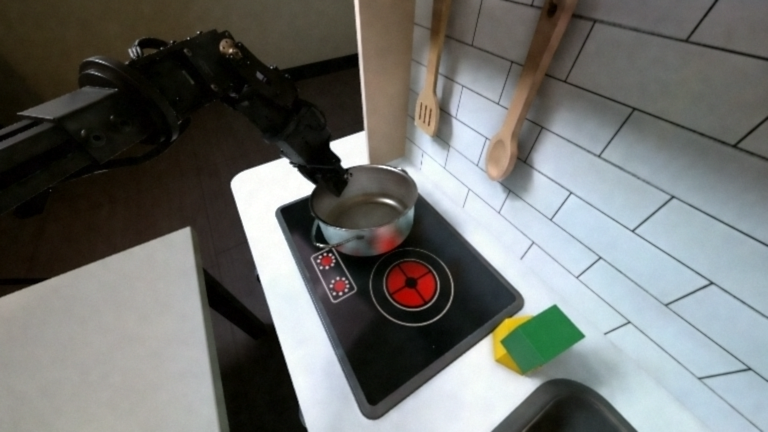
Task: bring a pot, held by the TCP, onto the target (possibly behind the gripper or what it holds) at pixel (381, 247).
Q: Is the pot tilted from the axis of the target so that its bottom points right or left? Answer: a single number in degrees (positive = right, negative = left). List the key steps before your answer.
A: Bottom at (368, 225)
50 mm back along its center line: (363, 193)
If it were straight, that would be at (366, 197)
The difference has a component of 2.3 px left
At about 0.9 px/mm, that's 2.3 / 0.9 = 2.6 mm
Its back end leans asin(2.6 / 50) = 3° that way, so its bottom points right
So: 3
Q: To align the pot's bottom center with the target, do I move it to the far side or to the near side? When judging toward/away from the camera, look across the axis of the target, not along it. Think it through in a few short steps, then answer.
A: Bottom at (368, 225), target at (381, 247)
Gap along the axis ≈ 11.4 mm
Pushed straight on, it lands at (369, 231)
Its miss has a component of 17.2 px to the far side
Scale that way ≈ 0.65 px/mm
Offset = 17.2 / 0.65 = 26.5 mm
So: near side
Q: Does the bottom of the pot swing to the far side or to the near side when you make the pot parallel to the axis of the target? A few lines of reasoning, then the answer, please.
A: If it were straight, the pot would be seen about 39° from end-on
It's seen about 47° from end-on
Its back end leans 47 - 39 = 8° to the far side, so its bottom points to the near side
So: far side
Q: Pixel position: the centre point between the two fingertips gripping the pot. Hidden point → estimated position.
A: (337, 189)
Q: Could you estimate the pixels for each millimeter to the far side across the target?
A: 0.7
